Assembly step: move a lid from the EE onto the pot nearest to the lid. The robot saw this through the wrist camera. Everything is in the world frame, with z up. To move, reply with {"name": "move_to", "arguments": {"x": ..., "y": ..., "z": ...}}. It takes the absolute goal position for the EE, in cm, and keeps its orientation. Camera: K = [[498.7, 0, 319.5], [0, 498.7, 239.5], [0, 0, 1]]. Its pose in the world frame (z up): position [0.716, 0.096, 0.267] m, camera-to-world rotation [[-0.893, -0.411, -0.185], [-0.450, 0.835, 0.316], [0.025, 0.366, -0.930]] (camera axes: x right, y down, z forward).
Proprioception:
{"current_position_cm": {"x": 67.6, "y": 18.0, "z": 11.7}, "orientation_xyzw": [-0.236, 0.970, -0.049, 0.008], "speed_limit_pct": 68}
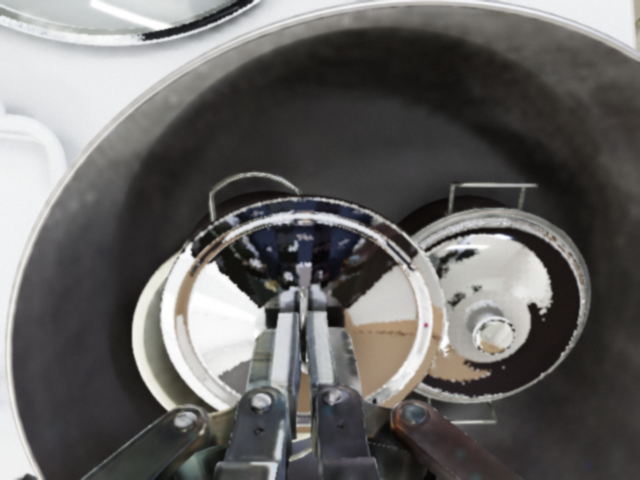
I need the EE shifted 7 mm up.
{"name": "move_to", "arguments": {"x": 67.6, "y": 18.0, "z": 12.4}}

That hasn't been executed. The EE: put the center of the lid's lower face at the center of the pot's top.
{"name": "move_to", "arguments": {"x": 68.4, "y": 20.3, "z": 10.6}}

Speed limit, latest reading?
68%
